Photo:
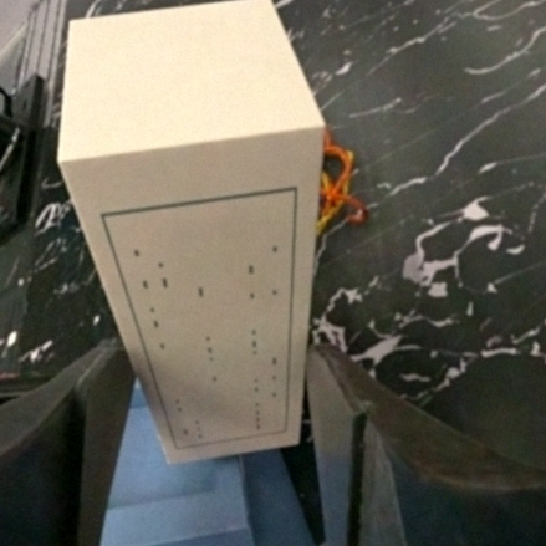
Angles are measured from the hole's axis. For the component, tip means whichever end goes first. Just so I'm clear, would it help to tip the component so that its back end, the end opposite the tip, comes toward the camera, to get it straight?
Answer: No
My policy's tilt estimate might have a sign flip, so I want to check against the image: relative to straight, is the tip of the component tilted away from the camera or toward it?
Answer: The tip is tilted away from the camera.
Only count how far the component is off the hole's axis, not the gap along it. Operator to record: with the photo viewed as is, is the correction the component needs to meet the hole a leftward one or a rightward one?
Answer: Leftward
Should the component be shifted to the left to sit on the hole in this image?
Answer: Yes
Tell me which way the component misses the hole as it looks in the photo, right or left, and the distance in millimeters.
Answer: Right, 32 millimeters
